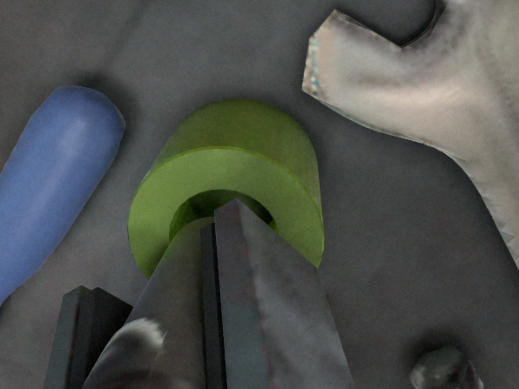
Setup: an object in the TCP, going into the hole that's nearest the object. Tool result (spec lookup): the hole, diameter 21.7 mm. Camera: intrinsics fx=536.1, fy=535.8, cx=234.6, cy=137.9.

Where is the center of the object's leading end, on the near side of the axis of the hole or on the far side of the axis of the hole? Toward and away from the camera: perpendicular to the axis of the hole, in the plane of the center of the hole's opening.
far side

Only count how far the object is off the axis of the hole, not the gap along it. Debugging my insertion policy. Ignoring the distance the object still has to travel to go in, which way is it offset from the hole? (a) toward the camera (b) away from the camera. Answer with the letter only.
b
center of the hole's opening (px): (223, 239)

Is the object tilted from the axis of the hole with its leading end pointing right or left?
right
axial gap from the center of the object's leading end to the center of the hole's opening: 3.9 mm
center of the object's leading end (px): (220, 265)
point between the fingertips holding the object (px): (191, 286)

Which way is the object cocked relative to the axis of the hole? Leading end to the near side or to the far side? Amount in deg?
1° to the far side
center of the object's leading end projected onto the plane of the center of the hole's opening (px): (222, 253)
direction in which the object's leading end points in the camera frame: [0.18, -0.32, 0.93]
